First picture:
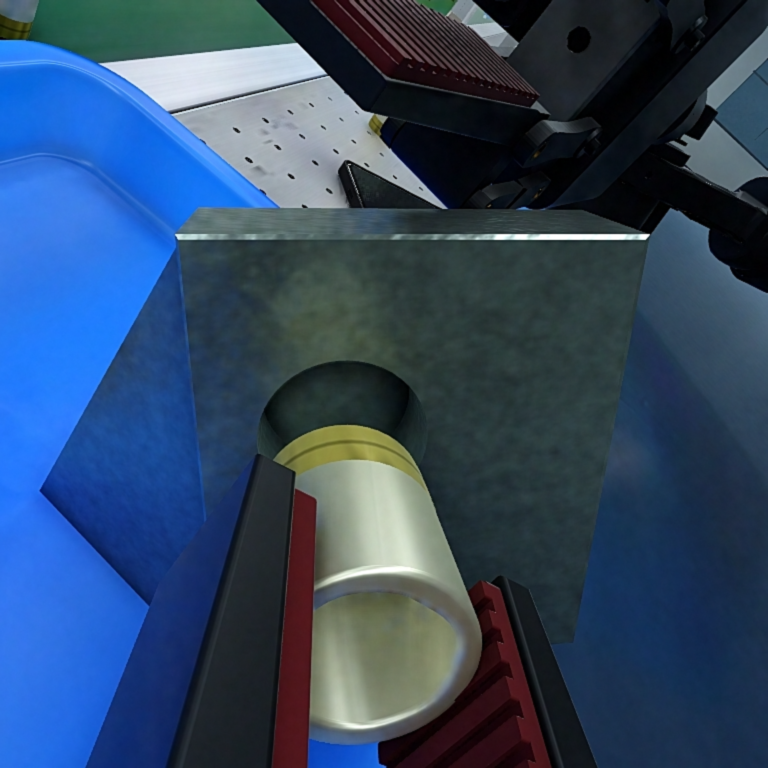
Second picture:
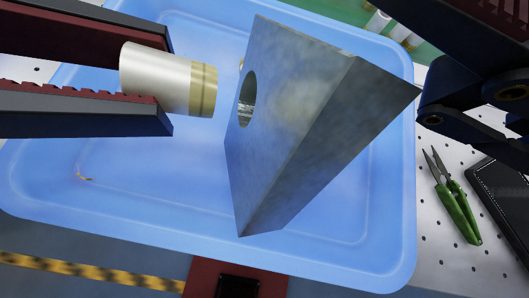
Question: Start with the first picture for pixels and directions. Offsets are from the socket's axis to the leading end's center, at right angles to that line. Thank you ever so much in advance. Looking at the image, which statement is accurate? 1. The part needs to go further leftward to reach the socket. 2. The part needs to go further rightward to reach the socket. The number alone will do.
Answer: 2
